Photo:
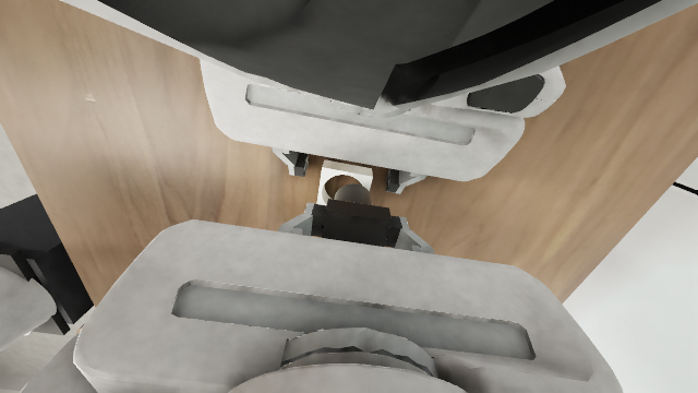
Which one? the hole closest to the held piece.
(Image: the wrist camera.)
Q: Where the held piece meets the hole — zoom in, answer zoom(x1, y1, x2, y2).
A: zoom(310, 120, 430, 240)
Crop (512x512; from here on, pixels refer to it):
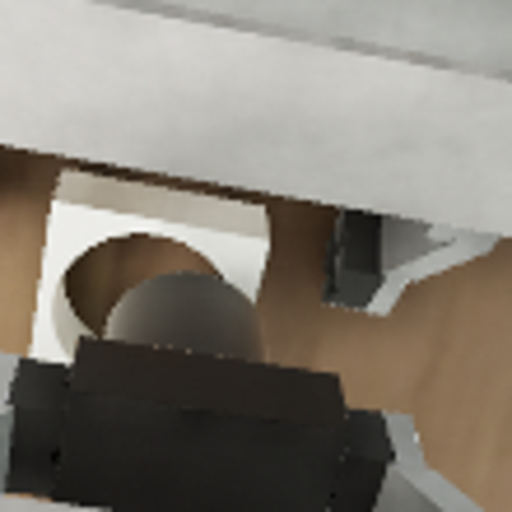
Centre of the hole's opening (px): (143, 316)
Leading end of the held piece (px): (185, 341)
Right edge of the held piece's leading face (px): (266, 347)
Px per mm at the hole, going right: 4.5
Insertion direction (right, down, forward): [0.03, -0.49, 0.87]
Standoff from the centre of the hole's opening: 3.3 mm
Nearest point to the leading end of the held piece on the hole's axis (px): (142, 324)
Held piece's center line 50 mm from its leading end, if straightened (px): (181, 479)
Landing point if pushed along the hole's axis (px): (186, 334)

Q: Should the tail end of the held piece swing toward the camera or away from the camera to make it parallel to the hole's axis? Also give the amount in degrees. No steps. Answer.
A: Toward, 1 deg

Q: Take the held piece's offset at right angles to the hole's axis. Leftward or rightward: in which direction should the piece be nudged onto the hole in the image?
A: Leftward

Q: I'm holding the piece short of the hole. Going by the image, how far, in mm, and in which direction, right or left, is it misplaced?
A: 9.9 mm, right

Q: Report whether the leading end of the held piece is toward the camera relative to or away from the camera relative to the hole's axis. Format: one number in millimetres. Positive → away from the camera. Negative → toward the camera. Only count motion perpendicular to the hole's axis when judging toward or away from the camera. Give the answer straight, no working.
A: 3.7

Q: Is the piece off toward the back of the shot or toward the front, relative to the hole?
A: Toward the back
